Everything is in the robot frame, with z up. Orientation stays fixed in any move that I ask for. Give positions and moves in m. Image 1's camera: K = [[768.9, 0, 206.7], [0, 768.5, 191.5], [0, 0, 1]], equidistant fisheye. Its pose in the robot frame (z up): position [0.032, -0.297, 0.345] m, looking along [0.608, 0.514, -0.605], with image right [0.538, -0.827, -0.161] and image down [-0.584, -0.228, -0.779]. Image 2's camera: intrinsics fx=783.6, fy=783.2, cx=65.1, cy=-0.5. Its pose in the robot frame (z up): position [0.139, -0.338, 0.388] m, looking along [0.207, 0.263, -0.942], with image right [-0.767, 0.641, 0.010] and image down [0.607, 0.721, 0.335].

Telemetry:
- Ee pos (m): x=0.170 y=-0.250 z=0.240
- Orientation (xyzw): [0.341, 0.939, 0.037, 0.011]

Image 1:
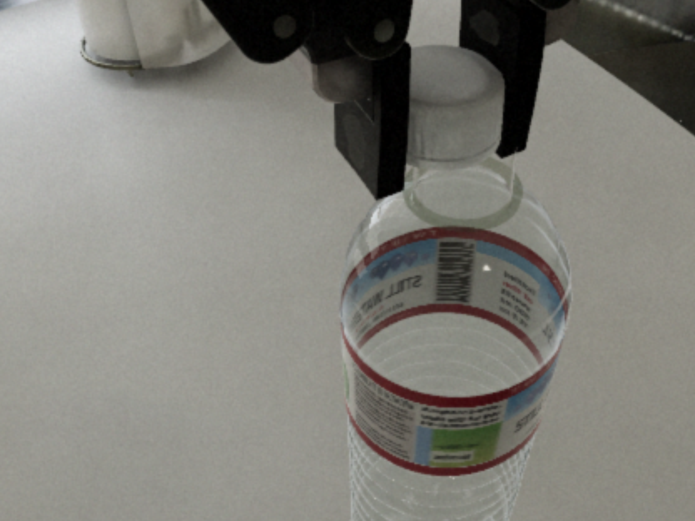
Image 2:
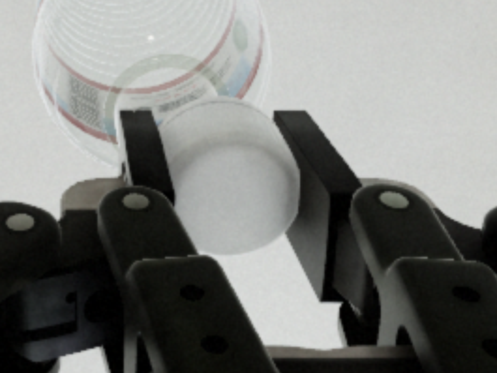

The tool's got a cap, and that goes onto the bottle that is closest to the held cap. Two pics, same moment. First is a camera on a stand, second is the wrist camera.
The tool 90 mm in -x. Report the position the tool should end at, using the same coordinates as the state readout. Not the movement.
x=0.080 y=-0.250 z=0.240
